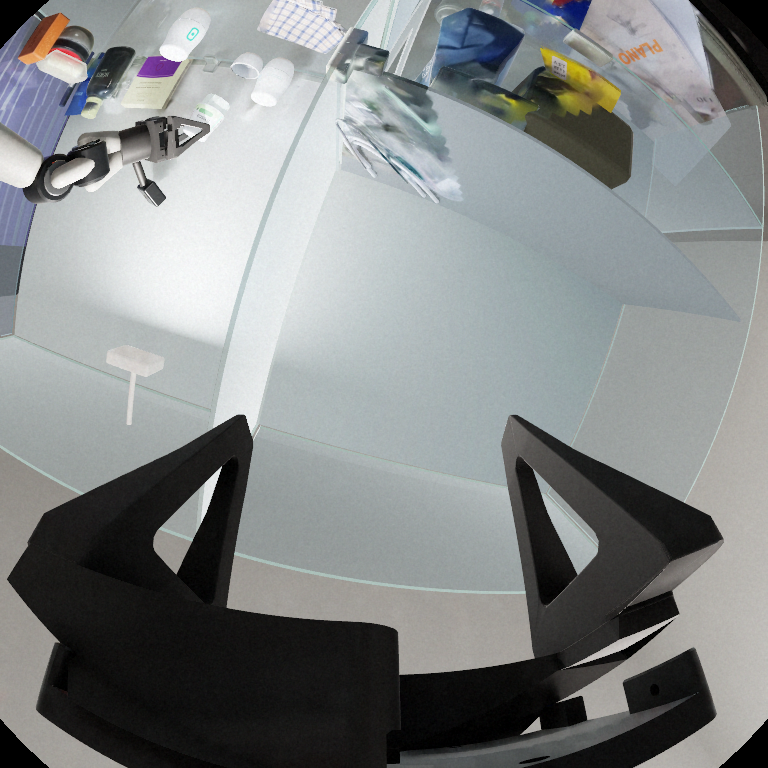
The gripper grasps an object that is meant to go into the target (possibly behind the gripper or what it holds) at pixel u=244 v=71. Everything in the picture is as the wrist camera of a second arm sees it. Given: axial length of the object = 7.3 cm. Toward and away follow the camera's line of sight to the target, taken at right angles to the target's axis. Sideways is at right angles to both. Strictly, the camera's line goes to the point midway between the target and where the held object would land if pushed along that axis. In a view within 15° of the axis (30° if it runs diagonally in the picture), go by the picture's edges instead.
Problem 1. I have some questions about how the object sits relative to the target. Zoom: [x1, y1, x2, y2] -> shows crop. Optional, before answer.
[170, 30, 300, 160]
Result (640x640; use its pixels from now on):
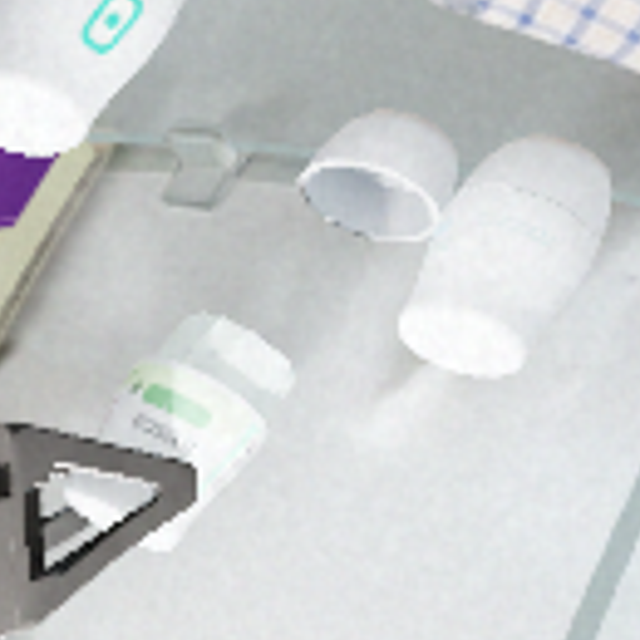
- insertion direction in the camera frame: [0.32, -0.92, -0.20]
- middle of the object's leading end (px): (240, 349)
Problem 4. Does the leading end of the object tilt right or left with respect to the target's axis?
right
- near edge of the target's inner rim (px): (386, 174)
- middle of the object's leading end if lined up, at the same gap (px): (283, 357)
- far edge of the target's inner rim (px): (352, 229)
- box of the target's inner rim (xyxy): [305, 165, 431, 238]
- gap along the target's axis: 68.5 mm
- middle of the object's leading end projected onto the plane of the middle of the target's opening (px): (326, 194)
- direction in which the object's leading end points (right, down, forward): [0.51, -0.84, -0.16]
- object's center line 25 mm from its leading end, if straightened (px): (209, 409)
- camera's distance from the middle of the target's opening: 68.1 cm
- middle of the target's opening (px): (368, 203)
